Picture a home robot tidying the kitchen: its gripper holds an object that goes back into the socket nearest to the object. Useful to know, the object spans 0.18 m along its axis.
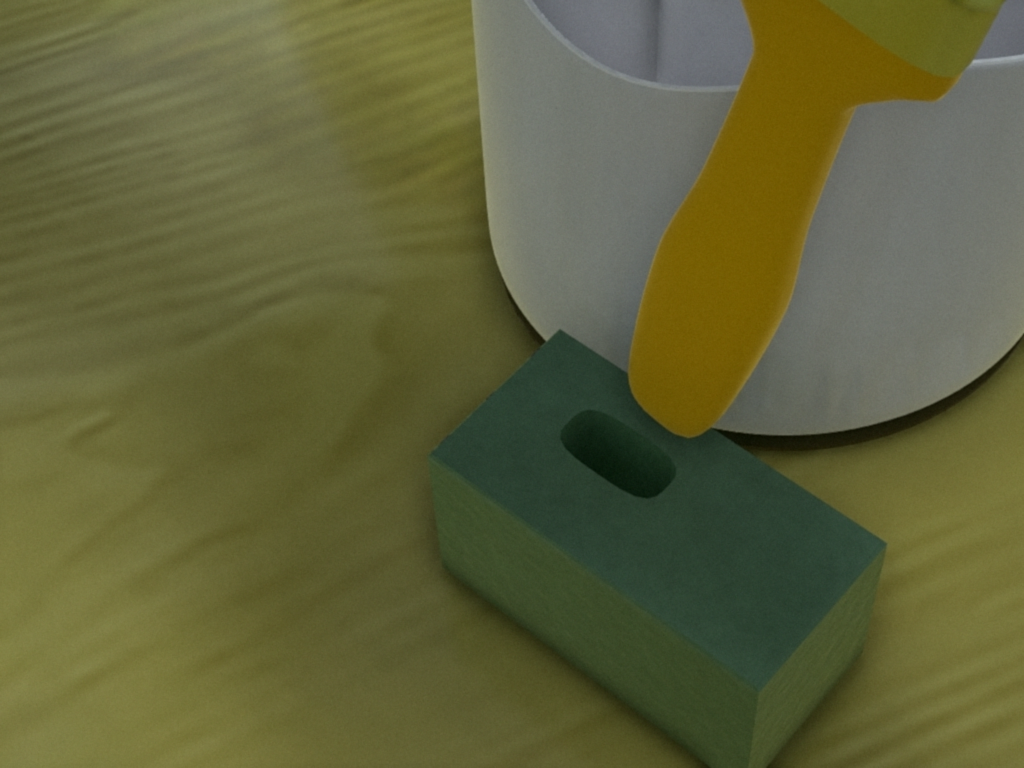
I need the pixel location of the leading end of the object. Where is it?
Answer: (665, 413)

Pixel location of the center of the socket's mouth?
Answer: (617, 453)

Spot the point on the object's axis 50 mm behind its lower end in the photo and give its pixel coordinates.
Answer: (727, 263)

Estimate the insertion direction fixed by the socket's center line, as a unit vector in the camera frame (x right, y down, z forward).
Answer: [0.04, 0.59, 0.81]

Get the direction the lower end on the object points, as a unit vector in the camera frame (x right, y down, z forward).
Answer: [-0.12, 0.47, 0.87]

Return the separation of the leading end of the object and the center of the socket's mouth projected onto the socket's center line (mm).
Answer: 7.3 mm

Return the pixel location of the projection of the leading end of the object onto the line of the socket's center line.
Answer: (618, 430)

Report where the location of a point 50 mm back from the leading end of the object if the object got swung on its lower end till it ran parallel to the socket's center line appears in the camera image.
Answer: (673, 227)

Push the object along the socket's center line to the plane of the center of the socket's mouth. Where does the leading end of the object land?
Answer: (664, 437)

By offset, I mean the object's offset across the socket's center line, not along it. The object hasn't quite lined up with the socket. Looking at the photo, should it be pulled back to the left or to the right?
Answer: It should be pulled back to the left.

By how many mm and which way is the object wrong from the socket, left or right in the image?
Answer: 8.1 mm right

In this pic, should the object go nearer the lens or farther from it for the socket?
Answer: Nearer

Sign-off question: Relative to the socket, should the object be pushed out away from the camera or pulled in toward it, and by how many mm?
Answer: In toward the camera, 3.7 mm

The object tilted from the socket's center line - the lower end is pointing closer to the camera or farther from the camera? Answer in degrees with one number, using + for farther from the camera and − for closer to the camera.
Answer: +7.0

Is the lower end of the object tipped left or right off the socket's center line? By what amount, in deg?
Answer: Left, 9.7 degrees

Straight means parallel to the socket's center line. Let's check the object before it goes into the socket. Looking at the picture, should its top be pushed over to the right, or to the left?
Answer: Left
